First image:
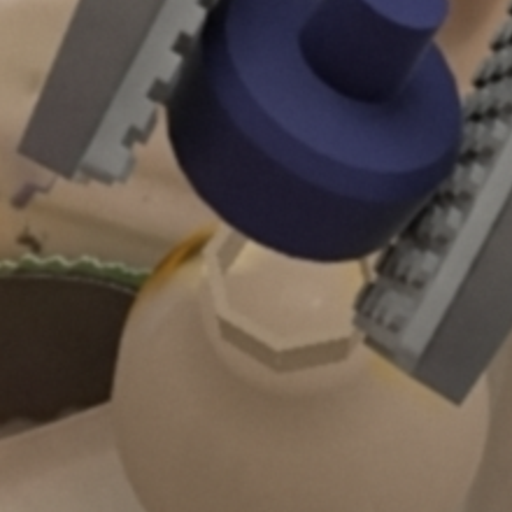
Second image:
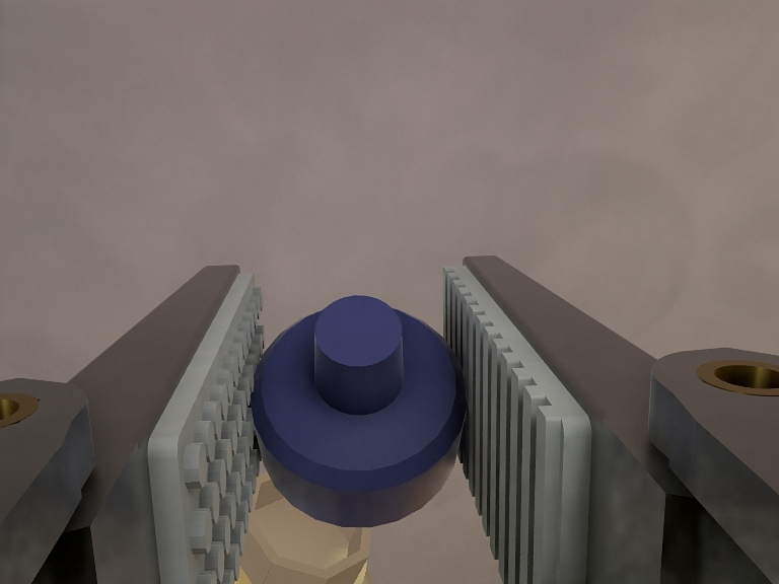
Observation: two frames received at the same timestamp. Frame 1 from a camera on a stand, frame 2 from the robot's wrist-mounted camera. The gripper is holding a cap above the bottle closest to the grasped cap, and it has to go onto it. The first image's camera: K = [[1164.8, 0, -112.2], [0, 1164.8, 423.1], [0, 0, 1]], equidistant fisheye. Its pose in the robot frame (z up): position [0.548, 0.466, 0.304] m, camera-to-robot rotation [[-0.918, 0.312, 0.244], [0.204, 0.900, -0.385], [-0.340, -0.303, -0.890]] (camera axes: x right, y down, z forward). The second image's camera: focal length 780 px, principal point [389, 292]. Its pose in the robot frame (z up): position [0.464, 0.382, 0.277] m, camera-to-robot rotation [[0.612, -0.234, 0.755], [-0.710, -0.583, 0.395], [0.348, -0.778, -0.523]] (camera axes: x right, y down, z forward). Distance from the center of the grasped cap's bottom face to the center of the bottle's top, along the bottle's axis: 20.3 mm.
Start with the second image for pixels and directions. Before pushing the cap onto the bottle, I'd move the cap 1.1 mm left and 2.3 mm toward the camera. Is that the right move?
Not yet. That move goes the wrong way. Tilt the cap's tail end 12° right and 23° away from the camera, pivoting on its lower end. Move the cap 1.1 mm left and 2.3 mm away from the camera. Then guide it straight on.
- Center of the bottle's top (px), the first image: [293, 263]
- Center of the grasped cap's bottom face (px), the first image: [294, 145]
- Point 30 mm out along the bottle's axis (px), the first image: [280, 110]
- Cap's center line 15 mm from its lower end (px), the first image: [362, 40]
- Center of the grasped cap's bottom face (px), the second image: [360, 431]
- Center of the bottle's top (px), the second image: [310, 516]
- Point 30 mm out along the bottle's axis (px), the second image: [383, 361]
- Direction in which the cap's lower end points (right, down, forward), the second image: [-0.02, 0.62, 0.79]
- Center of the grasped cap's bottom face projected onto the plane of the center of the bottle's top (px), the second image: [312, 531]
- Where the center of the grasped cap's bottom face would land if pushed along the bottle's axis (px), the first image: [300, 243]

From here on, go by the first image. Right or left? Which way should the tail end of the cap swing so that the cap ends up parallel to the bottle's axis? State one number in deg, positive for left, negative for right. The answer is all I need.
25

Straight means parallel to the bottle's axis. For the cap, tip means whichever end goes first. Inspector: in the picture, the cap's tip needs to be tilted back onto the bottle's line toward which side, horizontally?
Right
